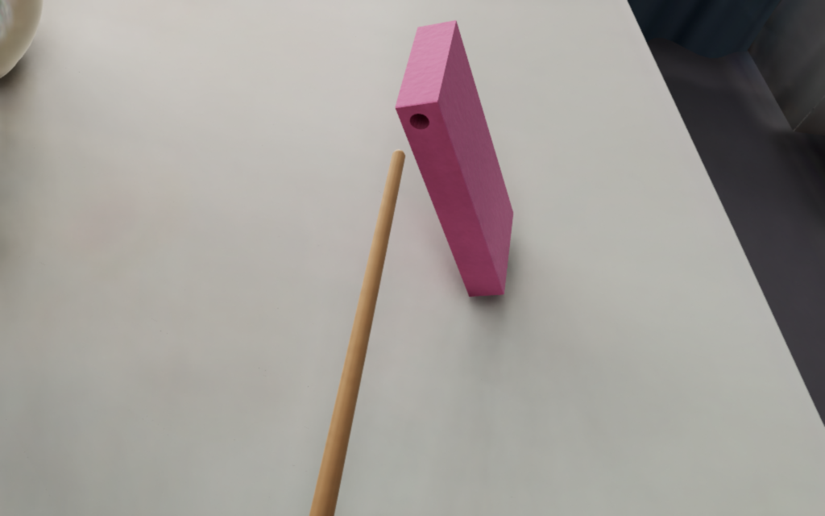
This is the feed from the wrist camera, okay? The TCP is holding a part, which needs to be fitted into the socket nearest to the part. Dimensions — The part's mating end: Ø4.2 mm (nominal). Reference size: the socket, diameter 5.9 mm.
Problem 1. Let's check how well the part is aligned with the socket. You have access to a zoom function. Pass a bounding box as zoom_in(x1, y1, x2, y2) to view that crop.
zoom_in(350, 70, 520, 240)
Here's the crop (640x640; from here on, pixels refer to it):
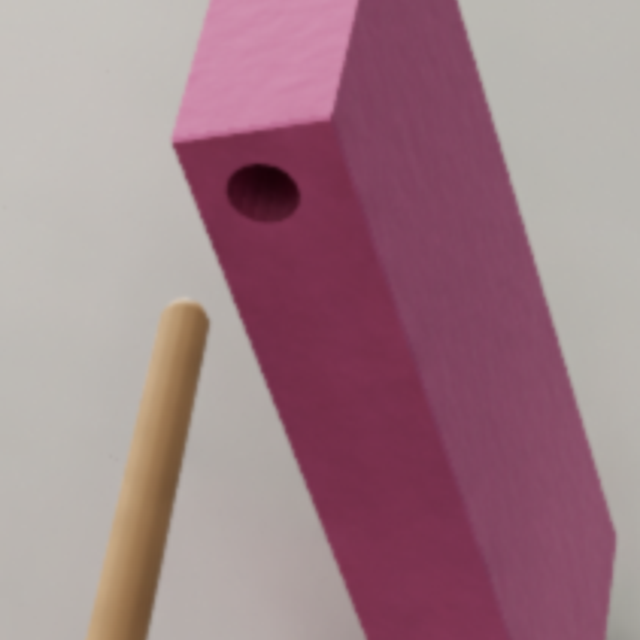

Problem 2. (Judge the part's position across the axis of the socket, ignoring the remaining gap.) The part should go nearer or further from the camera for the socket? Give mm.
Further, 1.9 mm.

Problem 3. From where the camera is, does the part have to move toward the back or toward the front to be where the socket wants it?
back

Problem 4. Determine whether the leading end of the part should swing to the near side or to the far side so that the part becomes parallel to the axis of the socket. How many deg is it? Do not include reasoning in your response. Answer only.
Far side, 12 degrees

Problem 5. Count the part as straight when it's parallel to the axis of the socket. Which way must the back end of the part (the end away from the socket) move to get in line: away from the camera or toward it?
Toward it

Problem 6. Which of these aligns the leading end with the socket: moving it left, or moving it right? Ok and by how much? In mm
Right, 3.5 mm
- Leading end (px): [188, 304]
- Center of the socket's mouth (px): [263, 193]
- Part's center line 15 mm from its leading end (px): [153, 469]
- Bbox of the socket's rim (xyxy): [226, 164, 299, 222]
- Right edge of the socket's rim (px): [299, 203]
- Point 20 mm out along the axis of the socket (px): [221, 362]
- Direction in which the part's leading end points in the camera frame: [0.16, -0.87, 0.47]

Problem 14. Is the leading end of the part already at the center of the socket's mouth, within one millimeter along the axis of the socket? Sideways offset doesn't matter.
No
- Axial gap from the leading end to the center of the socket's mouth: 16.8 mm
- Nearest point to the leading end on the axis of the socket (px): [228, 334]
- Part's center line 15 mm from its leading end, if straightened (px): [152, 442]
